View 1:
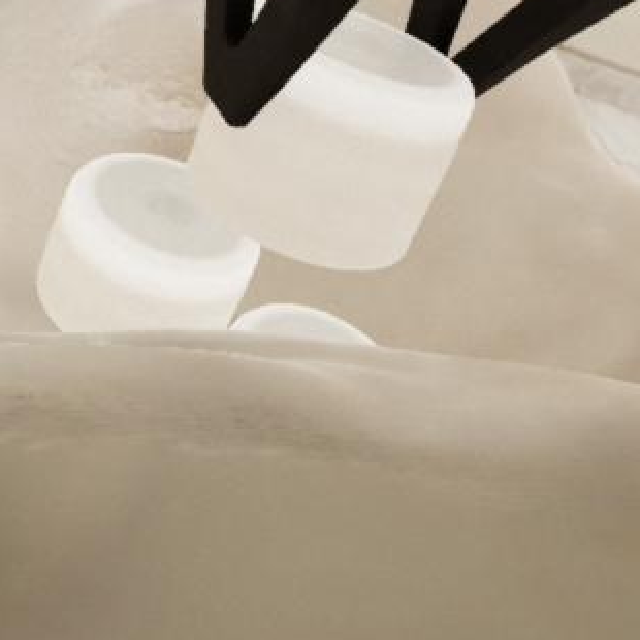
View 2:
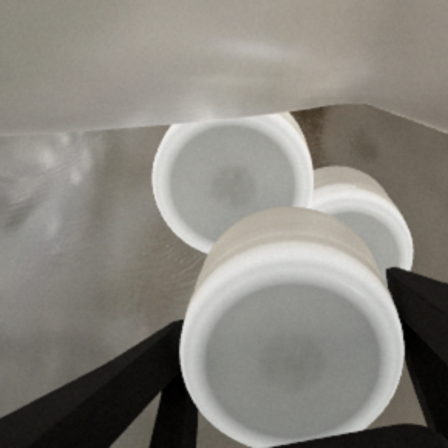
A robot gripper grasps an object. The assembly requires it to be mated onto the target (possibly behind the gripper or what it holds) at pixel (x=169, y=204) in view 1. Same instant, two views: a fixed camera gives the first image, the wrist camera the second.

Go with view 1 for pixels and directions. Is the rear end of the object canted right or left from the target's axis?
left
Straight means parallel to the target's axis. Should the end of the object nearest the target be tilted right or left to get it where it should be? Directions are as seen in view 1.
left
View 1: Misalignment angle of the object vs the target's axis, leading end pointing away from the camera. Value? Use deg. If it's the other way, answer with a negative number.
-3
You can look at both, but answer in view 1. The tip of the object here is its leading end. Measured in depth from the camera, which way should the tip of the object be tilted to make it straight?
Away from the camera
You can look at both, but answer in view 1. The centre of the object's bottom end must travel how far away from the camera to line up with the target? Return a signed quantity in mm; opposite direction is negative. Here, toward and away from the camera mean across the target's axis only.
14.0
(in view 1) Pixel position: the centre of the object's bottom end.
[298, 198]
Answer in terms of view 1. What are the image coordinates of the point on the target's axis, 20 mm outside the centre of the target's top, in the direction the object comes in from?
[195, 141]
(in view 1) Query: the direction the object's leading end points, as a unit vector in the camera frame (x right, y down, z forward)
[-0.31, 0.85, 0.43]
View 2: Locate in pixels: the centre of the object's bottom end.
[289, 294]
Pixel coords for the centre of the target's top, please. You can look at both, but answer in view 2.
[231, 187]
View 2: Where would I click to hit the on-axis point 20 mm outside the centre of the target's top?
[227, 207]
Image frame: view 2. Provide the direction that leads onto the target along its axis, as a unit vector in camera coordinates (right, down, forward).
[-0.04, -0.36, 0.93]
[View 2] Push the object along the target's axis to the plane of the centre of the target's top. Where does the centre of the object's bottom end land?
[287, 260]
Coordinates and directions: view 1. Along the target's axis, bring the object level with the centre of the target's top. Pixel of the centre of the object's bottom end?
[259, 278]
